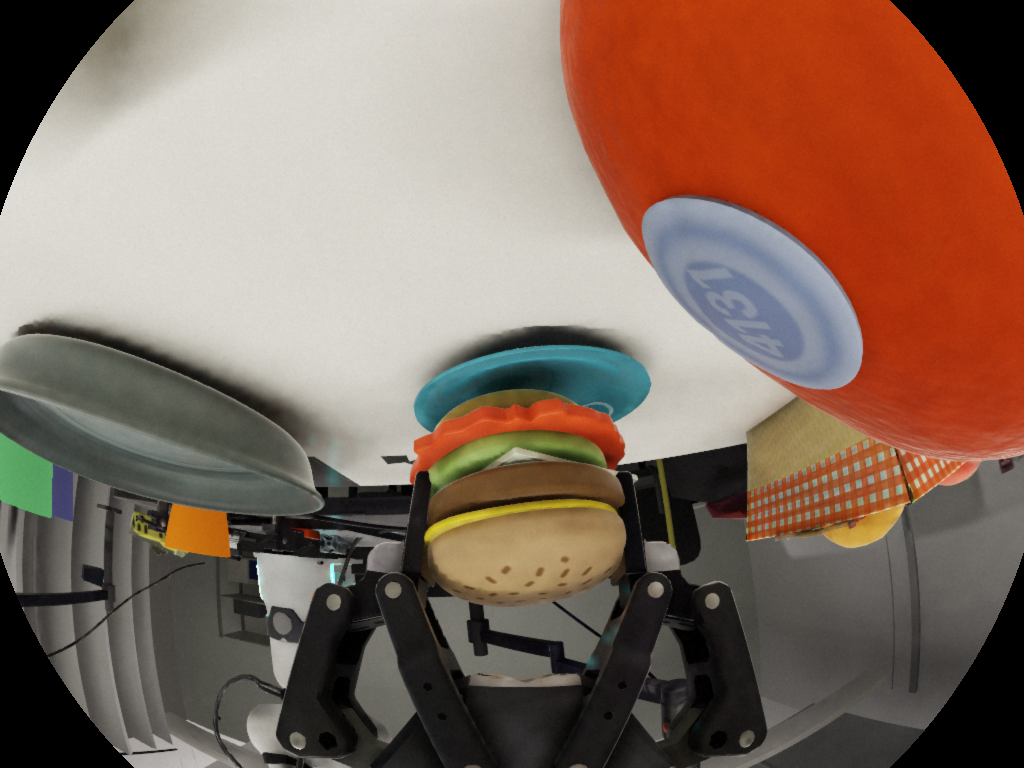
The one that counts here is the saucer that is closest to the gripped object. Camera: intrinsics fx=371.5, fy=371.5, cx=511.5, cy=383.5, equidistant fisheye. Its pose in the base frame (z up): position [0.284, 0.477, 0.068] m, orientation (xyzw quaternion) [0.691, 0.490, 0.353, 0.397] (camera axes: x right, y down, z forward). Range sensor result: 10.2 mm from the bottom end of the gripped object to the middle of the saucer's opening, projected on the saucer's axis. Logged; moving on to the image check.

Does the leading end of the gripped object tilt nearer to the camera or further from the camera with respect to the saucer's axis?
further
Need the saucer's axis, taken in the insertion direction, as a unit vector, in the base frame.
[0.00, 0.00, -1.00]
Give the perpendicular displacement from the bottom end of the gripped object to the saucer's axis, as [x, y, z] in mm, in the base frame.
[5.9, 10.4, 0.0]
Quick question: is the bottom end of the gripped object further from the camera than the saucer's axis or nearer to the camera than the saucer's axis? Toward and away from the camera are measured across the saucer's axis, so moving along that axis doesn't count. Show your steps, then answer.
Leading end at (511, 433), saucer at (536, 410)
Gap along the axis ≈ 10.2 mm
Pushed straight in, it lands at (508, 410)
Its miss has a component of 3.3 px nearer to the camera
Scale that way ≈ 0.9 px/mm
Offset = 3.3 / 0.9 = 3.7 mm
Final answer: nearer
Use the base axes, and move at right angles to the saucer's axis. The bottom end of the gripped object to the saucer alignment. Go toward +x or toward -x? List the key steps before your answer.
Move to the right ≈ 11.4 mm, along [0.20, 0.98, 0.00]
Move further from the camera ≈ 3.7 mm, along [0.98, -0.20, 0.00]
x: 11.4 × 0.2 + 3.7 × 0.98 = 5.9 mm
Final answer: +x
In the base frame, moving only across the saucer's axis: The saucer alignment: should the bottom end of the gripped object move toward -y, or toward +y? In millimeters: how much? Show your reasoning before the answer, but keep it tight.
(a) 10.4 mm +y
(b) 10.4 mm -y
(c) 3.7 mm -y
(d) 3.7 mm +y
Move to the right ≈ 11.4 mm, along [0.20, 0.98, 0.00]
Move further from the camera ≈ 3.7 mm, along [0.98, -0.20, 0.00]
y: 11.4 × 0.98 + 3.7 × -0.2 = 10.4 mm
Final answer: a
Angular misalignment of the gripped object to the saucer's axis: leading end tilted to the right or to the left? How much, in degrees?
2° left
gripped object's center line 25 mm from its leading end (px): (518, 491)
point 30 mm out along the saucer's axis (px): (545, 480)
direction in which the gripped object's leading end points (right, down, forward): [-0.11, -0.75, 0.65]
